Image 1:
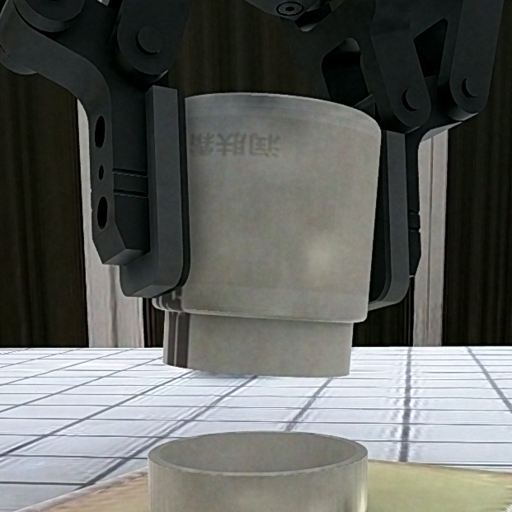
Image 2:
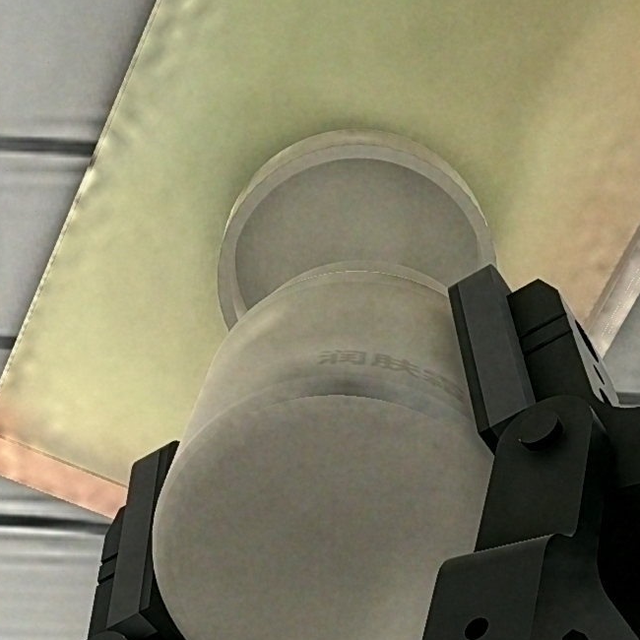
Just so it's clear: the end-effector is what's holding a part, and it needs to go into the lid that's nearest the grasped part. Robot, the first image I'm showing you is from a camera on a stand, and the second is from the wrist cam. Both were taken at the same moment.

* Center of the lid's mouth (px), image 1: (257, 450)
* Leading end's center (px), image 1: (256, 367)
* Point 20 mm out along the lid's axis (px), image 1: (256, 357)
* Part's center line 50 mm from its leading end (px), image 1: (270, 136)
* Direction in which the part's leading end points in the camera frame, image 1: [-0.06, 0.99, 0.14]
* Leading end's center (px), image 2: (365, 384)
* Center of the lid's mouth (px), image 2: (358, 282)
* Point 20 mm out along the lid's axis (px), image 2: (360, 323)
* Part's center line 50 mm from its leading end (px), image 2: (343, 550)
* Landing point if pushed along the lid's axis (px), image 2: (363, 347)
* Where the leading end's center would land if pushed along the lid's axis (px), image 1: (257, 440)
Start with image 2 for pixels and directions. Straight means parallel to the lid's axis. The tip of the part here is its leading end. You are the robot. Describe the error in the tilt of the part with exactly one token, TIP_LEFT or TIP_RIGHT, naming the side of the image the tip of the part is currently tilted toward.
TIP_RIGHT
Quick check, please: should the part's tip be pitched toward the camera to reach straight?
No
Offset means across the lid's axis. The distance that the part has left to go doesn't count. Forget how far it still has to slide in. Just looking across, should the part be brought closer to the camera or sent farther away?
closer
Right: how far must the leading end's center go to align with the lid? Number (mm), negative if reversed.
-0.2
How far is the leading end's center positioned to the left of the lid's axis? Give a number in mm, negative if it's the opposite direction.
-0.2
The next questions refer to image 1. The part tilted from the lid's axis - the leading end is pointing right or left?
Left
